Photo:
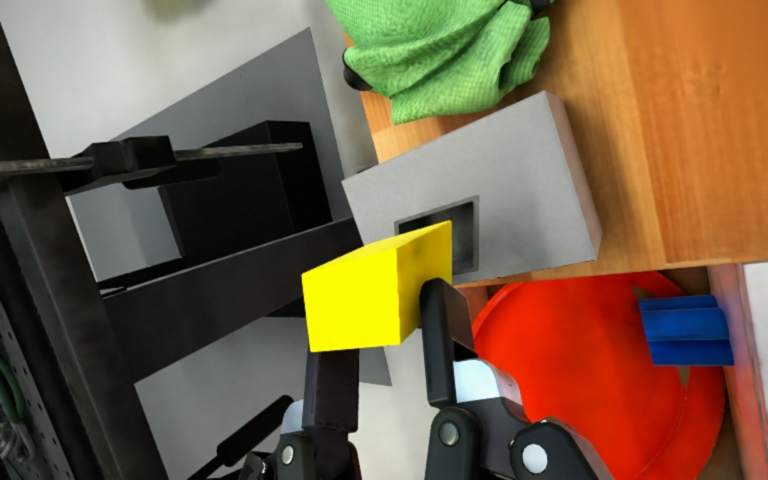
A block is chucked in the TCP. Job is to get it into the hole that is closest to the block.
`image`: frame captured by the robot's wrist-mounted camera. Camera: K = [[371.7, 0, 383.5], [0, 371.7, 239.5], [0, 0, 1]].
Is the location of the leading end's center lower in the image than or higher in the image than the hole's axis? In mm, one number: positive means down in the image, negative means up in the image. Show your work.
Leading end at (408, 267), hole at (434, 244)
Gap along the axis ≈ 32.8 mm
Pushed straight in, it lands at (441, 246)
Its miss has a component of 0.4 px down in the image
Scale that way ≈ 2.02 px/mm
Offset = 0.4 / 2.02 = 0.2 mm
So: 0.2
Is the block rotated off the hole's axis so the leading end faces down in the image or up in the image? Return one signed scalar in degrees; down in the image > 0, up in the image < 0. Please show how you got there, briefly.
Leading end at (408, 267)
30 mm back along its center line: (366, 295)
If it were straight, that would be at (366, 295)
The difference has a component of 0.0 px up in the image
At about 2.75 px/mm, that's 0.0 / 2.75 = 0.0 mm
Its tail end leans asin(0.0 / 30) = 0° that way
So: 0
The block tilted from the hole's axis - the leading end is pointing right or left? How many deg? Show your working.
Leading end at (408, 267)
30 mm back along its center line: (366, 295)
If it were straight, that would be at (366, 295)
The difference has a component of 0.0 px left
At about 2.58 px/mm, that's 0.0 / 2.58 = 0.0 mm
Its tail end leans asin(0.0 / 30) = 0° that way
So: 0°
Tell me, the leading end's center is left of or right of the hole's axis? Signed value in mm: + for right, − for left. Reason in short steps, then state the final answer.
Leading end at (408, 267), hole at (434, 244)
Gap along the axis ≈ 32.8 mm
Pushed straight in, it lands at (441, 246)
Its miss has a component of 7.2 px right
Scale that way ≈ 1.98 px/mm
Offset = 7.2 / 1.98 = 3.6 mm
So: 3.6
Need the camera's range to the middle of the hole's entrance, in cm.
17.8 cm
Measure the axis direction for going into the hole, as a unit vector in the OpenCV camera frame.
[0.52, -0.24, 0.82]
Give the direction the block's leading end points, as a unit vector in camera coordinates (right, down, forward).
[0.52, -0.24, 0.82]
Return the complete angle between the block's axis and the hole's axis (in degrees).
0°
